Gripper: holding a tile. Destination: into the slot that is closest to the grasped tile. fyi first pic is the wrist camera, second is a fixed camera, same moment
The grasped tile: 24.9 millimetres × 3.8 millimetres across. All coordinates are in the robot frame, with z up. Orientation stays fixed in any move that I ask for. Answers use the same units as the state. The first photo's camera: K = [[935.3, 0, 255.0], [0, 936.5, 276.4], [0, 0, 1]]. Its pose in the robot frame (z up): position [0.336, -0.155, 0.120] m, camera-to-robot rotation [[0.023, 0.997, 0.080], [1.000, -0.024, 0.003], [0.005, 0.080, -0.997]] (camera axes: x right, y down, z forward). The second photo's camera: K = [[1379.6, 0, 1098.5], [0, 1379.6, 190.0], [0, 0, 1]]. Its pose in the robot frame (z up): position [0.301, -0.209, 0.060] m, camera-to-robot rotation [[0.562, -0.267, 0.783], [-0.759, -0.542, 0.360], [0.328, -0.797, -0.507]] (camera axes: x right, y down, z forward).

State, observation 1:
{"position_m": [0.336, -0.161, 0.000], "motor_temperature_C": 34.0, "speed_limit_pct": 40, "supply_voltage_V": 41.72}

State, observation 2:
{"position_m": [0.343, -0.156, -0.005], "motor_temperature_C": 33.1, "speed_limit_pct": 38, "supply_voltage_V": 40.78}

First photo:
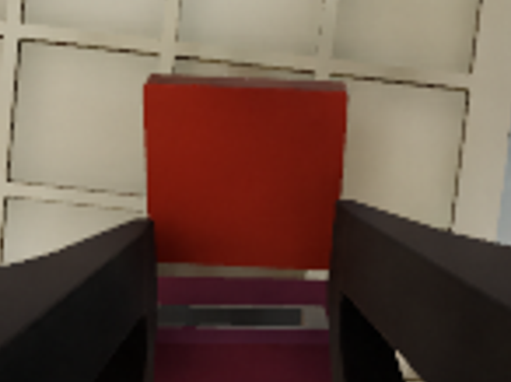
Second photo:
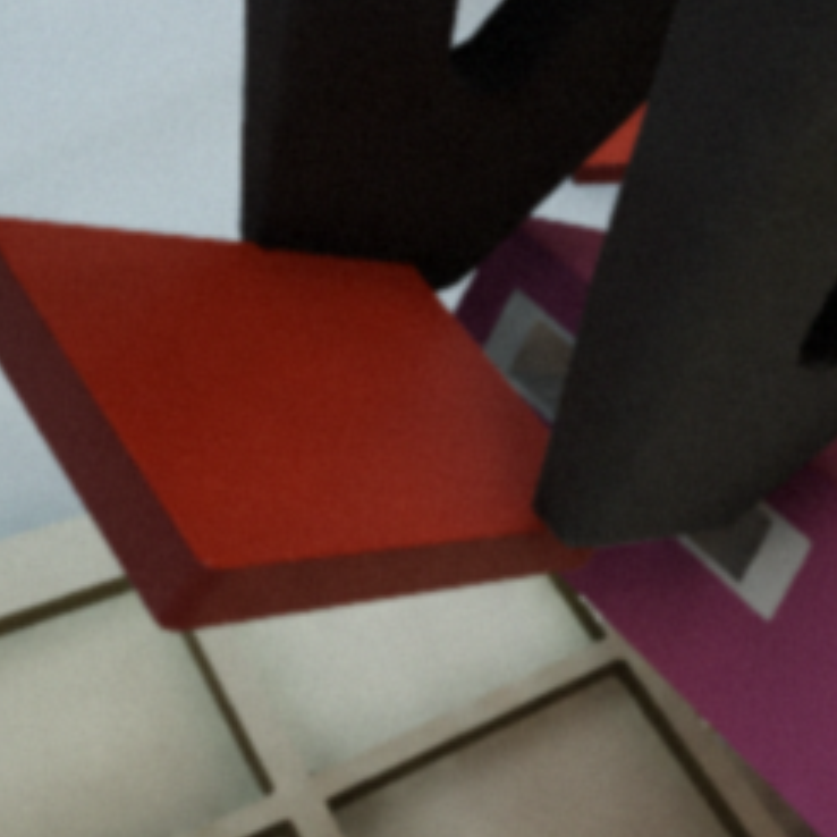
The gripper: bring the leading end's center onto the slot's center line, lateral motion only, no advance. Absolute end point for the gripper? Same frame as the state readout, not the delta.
[0.343, -0.159, -0.005]
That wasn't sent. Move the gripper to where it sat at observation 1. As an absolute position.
[0.336, -0.161, 0.000]
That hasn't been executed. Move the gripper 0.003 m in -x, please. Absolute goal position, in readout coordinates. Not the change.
[0.340, -0.156, -0.005]
